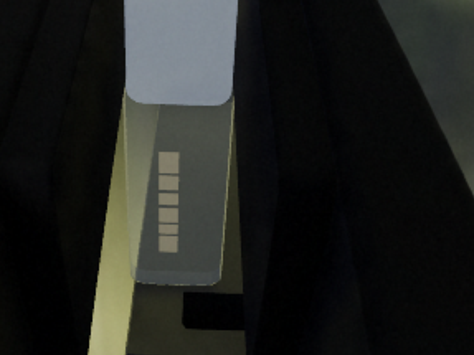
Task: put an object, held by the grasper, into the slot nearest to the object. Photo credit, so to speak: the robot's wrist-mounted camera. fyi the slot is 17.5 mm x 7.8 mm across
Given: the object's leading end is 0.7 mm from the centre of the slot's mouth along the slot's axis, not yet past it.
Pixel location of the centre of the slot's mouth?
[247, 311]
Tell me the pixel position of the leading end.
[175, 278]
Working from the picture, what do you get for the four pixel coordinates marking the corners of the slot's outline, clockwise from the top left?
[183, 291], [307, 294], [314, 330], [181, 328]
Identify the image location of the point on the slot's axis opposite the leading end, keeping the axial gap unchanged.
[247, 308]
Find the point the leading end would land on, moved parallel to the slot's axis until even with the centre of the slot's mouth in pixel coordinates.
[175, 282]
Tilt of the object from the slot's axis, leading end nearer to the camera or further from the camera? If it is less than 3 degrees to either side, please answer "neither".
further
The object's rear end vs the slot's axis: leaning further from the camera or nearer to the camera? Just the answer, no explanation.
nearer
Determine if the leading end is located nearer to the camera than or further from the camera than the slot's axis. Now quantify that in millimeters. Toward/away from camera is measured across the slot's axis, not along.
further, 5.4 mm
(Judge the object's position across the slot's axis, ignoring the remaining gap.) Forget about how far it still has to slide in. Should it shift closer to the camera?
Yes
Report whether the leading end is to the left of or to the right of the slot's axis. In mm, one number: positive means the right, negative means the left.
-10.2
